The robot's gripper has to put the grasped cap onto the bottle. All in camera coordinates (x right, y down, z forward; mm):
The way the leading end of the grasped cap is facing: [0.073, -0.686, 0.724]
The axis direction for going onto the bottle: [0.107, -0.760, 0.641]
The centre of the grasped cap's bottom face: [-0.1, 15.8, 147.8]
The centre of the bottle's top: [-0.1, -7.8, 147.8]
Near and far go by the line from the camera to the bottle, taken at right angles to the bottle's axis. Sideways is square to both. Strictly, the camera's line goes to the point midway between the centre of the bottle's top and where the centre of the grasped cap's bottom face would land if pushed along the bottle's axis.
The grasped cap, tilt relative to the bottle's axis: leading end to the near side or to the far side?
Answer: Far side

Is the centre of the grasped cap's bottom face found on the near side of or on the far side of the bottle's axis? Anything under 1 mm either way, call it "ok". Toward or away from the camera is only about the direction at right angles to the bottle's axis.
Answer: Far side

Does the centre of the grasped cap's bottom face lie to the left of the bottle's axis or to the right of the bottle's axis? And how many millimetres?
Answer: 3.2 mm right

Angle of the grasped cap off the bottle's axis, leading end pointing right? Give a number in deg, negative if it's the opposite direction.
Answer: -1
